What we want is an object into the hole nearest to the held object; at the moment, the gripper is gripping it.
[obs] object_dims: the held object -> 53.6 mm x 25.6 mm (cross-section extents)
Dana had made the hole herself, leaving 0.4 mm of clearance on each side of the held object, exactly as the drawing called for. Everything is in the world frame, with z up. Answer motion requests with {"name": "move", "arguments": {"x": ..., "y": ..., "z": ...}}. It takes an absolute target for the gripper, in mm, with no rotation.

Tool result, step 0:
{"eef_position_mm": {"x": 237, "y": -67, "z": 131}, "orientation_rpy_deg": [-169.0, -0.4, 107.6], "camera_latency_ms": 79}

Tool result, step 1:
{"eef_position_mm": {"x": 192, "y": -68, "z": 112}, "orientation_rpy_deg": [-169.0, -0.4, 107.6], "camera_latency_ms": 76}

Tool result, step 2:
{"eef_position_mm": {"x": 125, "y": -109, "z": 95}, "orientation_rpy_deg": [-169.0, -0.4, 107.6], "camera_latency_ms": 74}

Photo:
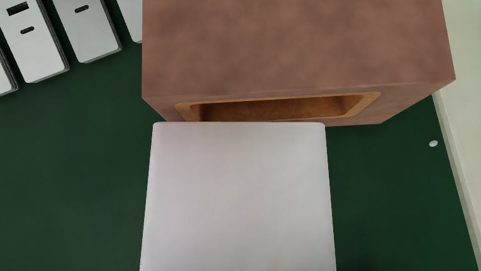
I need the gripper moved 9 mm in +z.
{"name": "move", "arguments": {"x": 125, "y": -109, "z": 104}}
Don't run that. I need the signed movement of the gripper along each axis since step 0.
{"x": -112, "y": -42, "z": -36}
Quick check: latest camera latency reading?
74 ms
